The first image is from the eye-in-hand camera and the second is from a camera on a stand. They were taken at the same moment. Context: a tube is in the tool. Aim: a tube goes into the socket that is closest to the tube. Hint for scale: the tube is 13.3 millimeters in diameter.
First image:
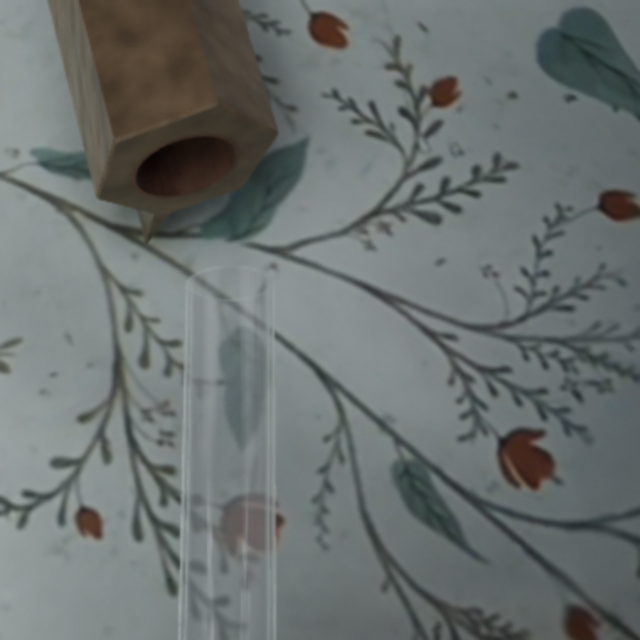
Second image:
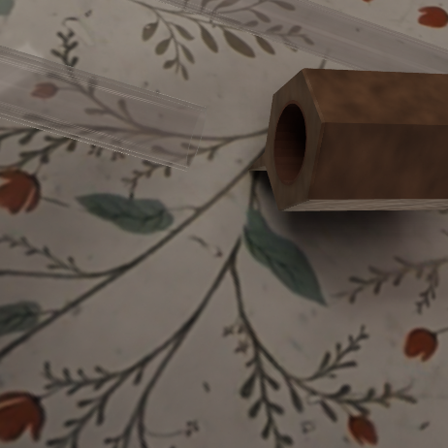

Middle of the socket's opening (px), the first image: (185, 168)
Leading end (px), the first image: (230, 284)
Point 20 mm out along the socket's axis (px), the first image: (216, 281)
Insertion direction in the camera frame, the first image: [-0.25, -0.96, 0.16]
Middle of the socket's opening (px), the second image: (289, 143)
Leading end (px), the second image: (195, 139)
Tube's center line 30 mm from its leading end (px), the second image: (51, 97)
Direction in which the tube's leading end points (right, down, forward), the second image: [0.96, 0.24, 0.16]
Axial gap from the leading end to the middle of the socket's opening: 22.0 mm
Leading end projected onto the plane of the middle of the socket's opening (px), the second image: (295, 141)
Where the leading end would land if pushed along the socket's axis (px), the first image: (194, 155)
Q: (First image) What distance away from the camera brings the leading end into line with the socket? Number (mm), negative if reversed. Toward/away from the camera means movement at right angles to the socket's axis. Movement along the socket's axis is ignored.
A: 2.9
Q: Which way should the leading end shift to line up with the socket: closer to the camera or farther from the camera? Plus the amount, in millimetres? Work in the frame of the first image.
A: Farther, 2.9 mm
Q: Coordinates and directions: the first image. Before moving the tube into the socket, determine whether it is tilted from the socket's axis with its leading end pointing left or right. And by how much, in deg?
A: Right, 15°
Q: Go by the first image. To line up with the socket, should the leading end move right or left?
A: Left
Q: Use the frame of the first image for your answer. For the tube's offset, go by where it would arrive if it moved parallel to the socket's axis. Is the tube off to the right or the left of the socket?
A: It's off to the right.
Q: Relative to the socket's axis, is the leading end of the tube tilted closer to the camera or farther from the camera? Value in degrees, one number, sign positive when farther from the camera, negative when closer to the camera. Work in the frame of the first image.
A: 6
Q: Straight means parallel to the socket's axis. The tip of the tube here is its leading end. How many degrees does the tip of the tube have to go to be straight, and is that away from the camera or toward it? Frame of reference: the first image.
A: 6°, toward the camera
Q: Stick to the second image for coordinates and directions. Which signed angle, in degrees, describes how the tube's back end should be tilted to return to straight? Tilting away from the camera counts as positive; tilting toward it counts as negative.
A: -6°
